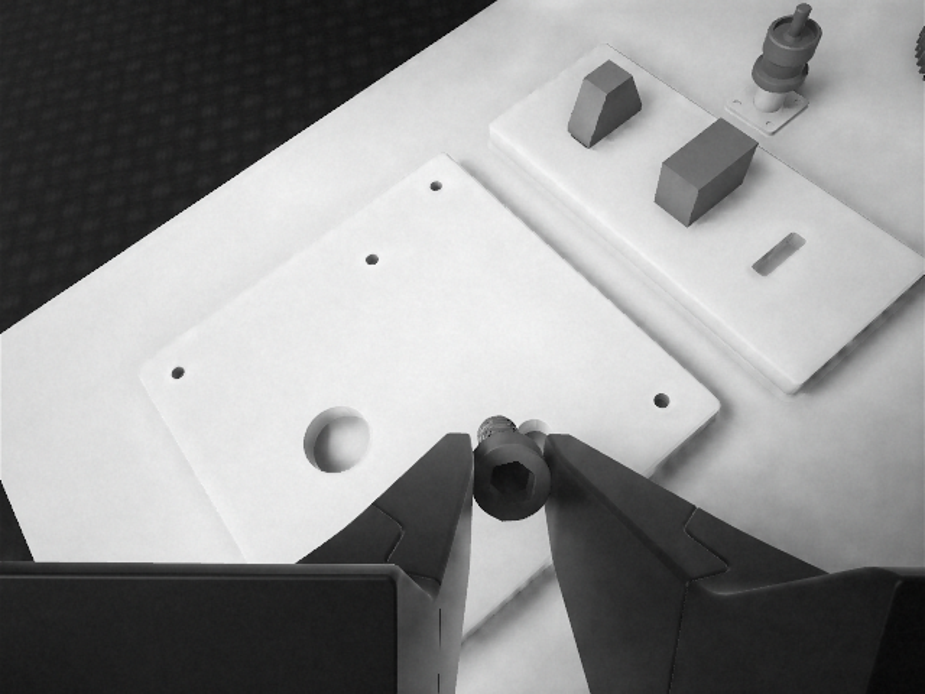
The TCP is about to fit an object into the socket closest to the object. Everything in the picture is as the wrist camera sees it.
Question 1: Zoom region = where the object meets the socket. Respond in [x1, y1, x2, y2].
[380, 310, 690, 620]
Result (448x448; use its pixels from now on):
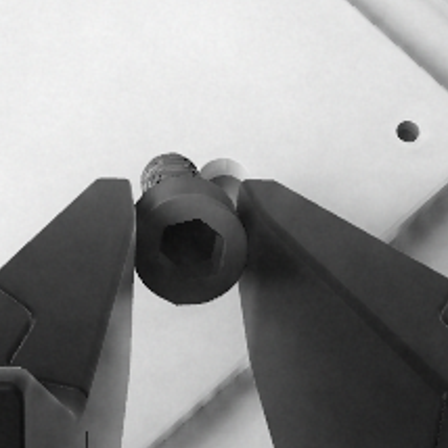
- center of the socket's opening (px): x=223, y=183
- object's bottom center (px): x=169, y=180
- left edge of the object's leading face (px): x=140, y=186
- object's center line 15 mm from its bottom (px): x=179, y=214
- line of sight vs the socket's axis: 17°
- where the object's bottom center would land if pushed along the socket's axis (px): x=182, y=225
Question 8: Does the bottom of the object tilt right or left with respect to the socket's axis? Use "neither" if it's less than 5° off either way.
neither
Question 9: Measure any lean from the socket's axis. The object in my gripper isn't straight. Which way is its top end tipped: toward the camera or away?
Toward the camera.
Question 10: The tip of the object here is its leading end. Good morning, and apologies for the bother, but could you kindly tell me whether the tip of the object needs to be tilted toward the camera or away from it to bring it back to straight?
Toward
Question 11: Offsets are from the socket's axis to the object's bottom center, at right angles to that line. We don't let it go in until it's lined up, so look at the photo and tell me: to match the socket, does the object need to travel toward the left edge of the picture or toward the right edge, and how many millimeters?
Toward the right edge, 8 mm
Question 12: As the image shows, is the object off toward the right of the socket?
No
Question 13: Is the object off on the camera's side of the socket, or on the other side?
the camera's side
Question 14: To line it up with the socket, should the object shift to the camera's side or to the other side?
the other side
